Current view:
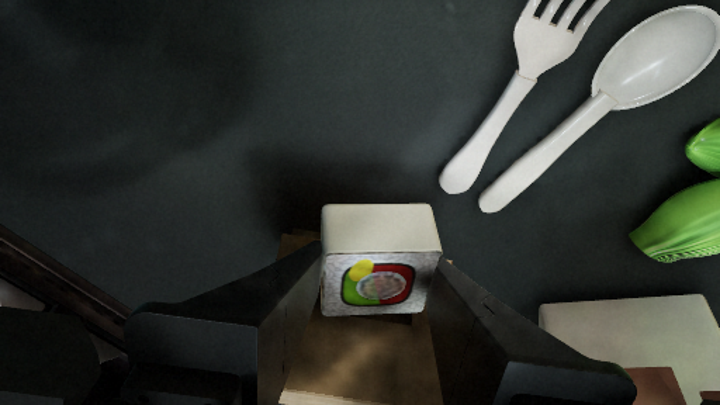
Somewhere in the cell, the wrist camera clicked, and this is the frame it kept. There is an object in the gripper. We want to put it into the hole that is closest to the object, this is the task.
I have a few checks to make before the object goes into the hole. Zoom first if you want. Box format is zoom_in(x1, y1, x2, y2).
zoom_in(190, 165, 430, 405)
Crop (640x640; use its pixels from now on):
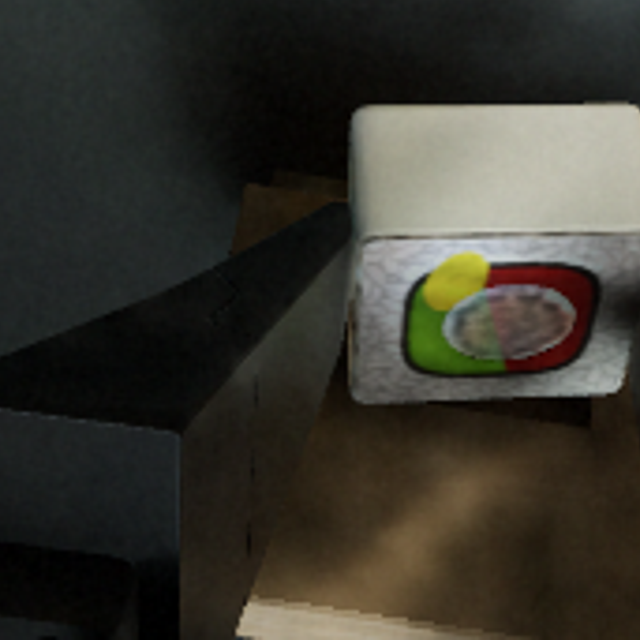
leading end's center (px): [478, 334]
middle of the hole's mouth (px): [490, 334]
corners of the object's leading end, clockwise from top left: [347, 274], [593, 268], [617, 397], [351, 406]
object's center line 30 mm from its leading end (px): [499, 198]
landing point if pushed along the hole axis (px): [474, 345]
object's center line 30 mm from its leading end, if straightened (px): [508, 246]
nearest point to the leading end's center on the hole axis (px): [495, 322]
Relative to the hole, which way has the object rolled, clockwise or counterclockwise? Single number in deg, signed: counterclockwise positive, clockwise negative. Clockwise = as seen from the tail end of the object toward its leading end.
10.7
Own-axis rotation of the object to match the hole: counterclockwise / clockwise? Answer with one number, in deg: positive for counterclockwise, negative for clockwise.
-10.7
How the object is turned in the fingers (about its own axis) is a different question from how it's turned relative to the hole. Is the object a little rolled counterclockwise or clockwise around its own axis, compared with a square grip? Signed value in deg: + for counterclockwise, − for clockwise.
10.2
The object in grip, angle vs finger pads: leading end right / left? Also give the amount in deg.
right, 0.9 degrees
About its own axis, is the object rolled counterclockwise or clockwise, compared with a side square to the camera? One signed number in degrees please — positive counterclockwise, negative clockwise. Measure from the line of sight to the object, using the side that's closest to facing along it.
13.0
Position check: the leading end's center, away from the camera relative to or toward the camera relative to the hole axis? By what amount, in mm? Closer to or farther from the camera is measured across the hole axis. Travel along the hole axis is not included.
toward, 2.6 mm
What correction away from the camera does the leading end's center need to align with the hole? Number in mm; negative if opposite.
2.6
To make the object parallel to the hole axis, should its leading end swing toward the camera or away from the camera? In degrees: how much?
away, 12.0 degrees
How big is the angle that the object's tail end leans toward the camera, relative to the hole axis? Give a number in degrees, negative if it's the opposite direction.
-12.0
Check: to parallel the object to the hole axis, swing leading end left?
yes
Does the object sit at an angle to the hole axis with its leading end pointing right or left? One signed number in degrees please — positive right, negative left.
6.0
